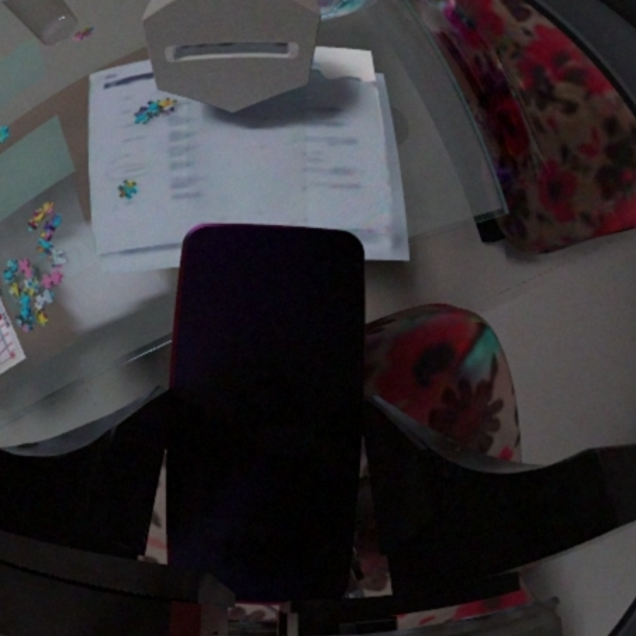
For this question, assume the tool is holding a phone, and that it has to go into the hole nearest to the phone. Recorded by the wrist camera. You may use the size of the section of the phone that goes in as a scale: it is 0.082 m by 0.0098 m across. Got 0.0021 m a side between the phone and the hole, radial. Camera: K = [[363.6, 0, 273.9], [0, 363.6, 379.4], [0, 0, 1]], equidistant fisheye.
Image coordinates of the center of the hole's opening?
(231,49)

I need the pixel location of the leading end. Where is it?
(275,227)

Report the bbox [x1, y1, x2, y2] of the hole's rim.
[171, 43, 291, 61]

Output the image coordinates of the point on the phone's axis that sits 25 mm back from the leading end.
(272,277)

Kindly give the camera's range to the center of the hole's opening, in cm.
30.2 cm

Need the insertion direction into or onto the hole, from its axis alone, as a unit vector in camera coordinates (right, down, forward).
[-0.04, -0.99, 0.12]

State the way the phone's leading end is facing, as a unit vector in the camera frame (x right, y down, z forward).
[0.05, -1.00, 0.06]

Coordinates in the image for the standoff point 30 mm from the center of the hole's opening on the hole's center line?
(230,70)

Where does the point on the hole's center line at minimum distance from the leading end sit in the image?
(224,239)

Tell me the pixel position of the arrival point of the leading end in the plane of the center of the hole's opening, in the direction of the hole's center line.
(264,38)

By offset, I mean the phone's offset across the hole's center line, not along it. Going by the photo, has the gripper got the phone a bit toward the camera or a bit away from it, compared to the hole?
A bit toward the camera, 10.1 mm.

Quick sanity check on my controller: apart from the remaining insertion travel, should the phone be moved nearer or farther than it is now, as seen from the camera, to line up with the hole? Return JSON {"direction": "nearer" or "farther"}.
{"direction": "farther"}

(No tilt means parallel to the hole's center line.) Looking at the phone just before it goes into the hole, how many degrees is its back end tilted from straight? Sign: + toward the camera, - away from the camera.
-4°

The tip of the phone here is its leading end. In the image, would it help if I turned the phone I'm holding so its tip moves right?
No

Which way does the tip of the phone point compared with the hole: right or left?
Right

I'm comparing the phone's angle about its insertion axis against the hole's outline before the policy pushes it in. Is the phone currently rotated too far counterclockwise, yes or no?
Yes.

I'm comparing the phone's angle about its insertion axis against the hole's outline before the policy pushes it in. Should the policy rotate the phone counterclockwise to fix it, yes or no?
No.
